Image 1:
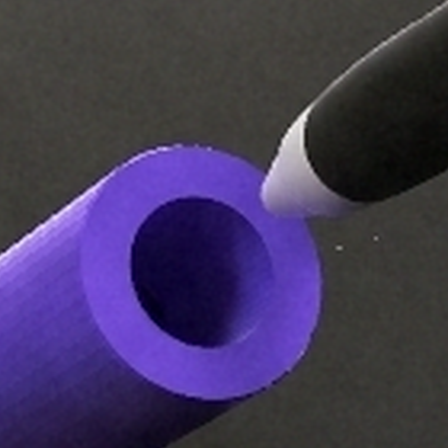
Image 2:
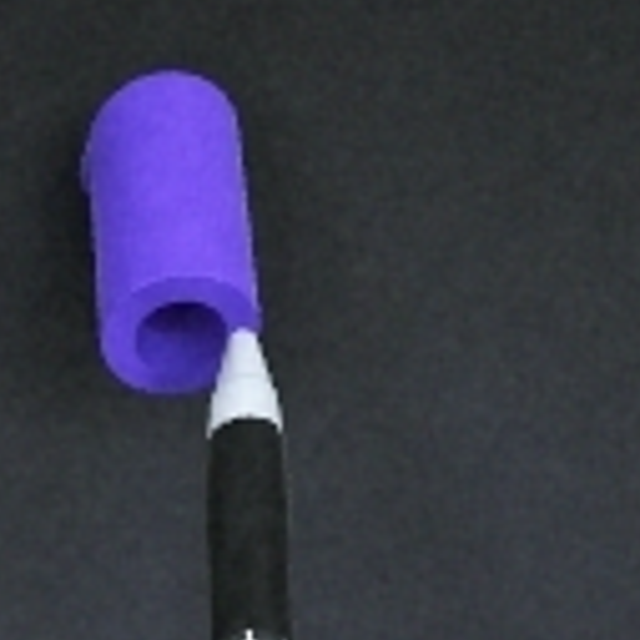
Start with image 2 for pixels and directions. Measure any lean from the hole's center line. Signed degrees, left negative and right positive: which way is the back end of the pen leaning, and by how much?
-3°
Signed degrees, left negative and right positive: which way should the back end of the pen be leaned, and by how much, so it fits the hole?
+3°
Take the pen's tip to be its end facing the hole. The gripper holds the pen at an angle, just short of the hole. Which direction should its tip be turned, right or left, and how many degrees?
Left, 3 degrees
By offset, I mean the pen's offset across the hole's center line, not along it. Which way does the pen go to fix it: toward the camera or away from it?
Away from the camera, 1.5 mm.
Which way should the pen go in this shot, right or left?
It should go left.
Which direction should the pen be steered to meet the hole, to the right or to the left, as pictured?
It should be steered to the left.
